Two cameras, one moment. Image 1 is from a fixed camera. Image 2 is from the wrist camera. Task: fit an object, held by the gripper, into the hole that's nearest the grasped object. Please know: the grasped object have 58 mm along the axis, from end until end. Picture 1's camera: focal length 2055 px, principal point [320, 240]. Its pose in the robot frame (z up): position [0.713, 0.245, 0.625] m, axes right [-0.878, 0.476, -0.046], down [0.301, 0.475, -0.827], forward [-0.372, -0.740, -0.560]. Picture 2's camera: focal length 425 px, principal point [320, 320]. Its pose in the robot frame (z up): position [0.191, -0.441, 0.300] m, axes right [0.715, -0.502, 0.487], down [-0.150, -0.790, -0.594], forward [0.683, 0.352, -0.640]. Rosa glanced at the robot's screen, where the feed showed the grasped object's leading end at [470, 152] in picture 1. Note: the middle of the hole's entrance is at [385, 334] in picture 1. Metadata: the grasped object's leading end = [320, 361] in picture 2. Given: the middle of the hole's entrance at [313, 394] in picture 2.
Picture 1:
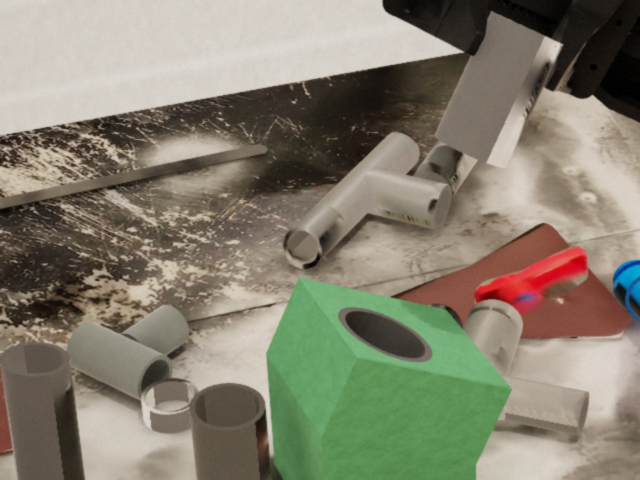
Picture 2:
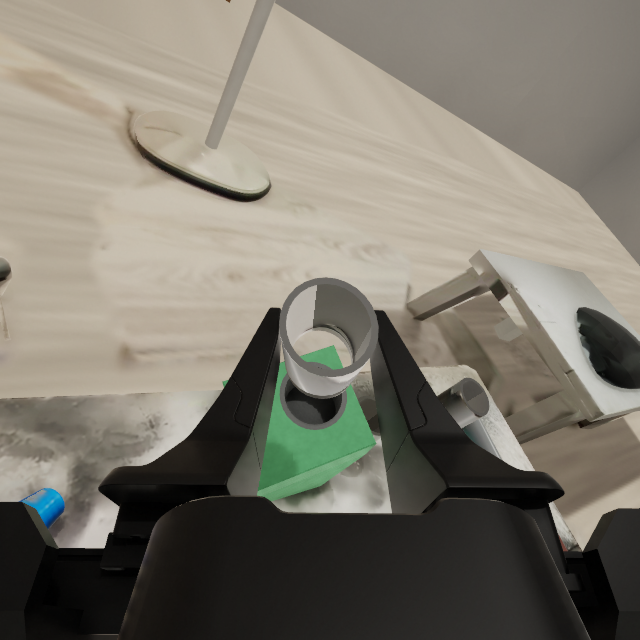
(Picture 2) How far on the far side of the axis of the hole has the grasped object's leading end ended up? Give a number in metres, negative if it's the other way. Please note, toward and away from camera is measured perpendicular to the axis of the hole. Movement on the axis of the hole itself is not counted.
-0.0111
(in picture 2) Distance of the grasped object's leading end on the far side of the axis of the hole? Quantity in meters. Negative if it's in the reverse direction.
-0.0111
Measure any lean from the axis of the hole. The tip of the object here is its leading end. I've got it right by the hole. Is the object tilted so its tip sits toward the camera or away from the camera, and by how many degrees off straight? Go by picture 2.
Tip away from the camera, 10°
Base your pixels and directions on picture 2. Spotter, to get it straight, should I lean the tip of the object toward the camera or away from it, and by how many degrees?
Toward the camera, 10°
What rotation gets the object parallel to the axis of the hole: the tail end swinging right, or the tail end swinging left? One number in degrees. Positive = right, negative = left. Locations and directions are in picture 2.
0
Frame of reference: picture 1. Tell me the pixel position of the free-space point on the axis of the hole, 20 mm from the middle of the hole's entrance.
[403, 294]
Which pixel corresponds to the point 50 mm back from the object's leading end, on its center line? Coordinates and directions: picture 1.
[519, 44]
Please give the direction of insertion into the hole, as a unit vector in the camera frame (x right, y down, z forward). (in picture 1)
[-0.38, 0.87, 0.32]
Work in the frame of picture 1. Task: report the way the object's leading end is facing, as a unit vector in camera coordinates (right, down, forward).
[-0.41, 0.90, 0.15]
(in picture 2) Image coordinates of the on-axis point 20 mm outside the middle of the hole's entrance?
[315, 384]
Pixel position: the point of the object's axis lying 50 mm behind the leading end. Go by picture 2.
[327, 331]
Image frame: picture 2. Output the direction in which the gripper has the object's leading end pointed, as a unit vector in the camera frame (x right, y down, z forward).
[-0.05, 0.30, 0.95]
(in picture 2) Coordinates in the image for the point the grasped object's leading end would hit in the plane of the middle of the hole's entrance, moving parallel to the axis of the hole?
[308, 410]
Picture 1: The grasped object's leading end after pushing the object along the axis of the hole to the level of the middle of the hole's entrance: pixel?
[391, 327]
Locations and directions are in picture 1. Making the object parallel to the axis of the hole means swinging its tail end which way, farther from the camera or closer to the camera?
closer
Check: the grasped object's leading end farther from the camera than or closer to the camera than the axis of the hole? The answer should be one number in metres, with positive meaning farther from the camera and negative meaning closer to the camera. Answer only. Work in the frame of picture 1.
0.0111
